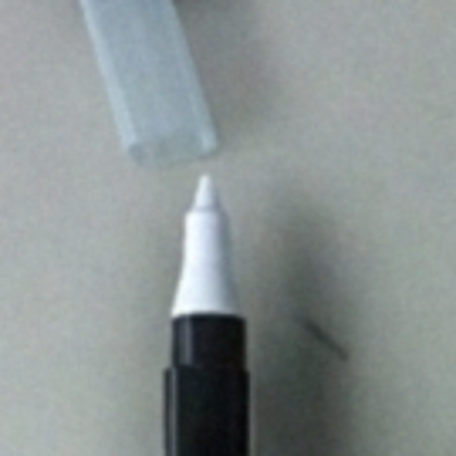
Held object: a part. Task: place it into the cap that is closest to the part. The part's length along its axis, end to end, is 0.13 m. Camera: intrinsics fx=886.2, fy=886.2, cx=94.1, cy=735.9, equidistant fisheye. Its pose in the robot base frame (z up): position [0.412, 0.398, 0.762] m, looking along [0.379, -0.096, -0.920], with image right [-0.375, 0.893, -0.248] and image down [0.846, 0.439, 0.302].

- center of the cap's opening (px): (172, 148)
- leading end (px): (207, 173)
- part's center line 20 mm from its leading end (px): (209, 341)
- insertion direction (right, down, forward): [-0.23, -0.94, -0.25]
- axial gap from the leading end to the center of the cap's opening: 5.6 mm
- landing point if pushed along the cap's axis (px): (194, 130)
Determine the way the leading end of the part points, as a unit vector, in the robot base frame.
[-0.92, -0.39, -0.02]
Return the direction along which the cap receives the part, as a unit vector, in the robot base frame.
[-0.80, -0.60, 0.01]
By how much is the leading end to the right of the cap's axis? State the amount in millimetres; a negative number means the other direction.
+3.0
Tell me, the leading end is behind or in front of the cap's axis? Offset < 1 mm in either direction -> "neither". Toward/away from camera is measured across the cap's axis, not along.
in front
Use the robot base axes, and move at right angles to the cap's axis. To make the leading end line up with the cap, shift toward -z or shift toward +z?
-z
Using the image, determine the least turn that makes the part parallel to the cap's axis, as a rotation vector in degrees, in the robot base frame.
[-1, 2, 14]
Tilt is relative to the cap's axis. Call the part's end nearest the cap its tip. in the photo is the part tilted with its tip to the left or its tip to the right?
right
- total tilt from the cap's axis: 14°
